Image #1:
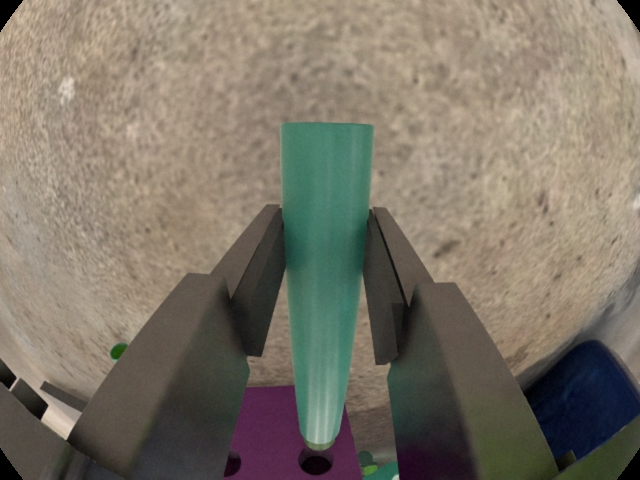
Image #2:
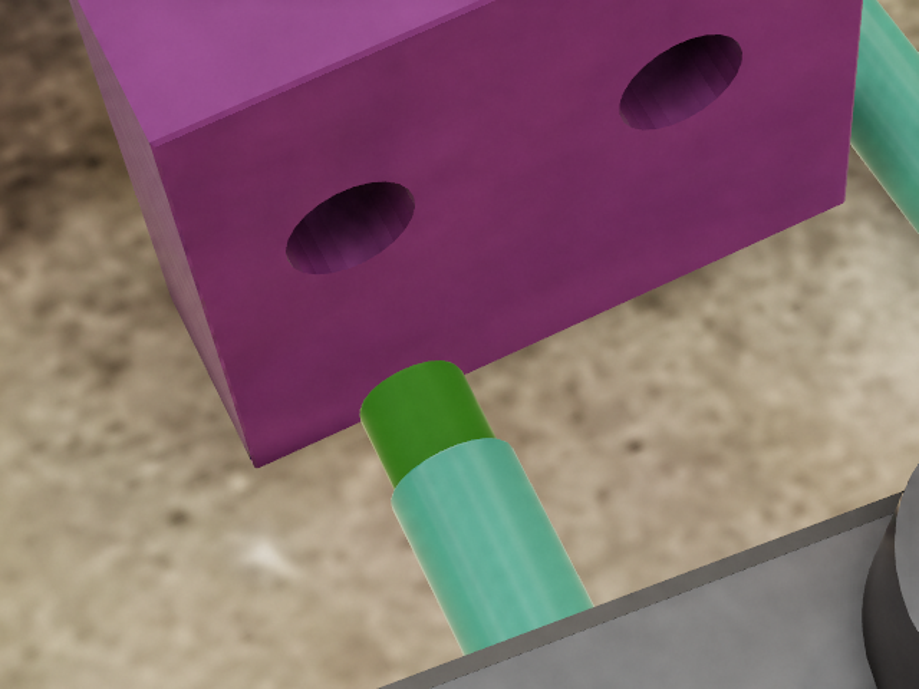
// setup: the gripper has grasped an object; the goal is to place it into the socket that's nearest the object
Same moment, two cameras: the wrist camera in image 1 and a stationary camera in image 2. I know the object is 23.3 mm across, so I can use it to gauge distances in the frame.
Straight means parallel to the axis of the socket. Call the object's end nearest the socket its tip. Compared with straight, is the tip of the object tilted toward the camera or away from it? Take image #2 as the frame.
The tip is tilted 2° toward the camera.
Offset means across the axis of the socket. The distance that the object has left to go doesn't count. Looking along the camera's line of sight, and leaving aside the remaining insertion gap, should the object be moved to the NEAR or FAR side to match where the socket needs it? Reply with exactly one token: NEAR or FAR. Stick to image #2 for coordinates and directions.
NEAR
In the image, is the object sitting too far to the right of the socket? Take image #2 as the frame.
No
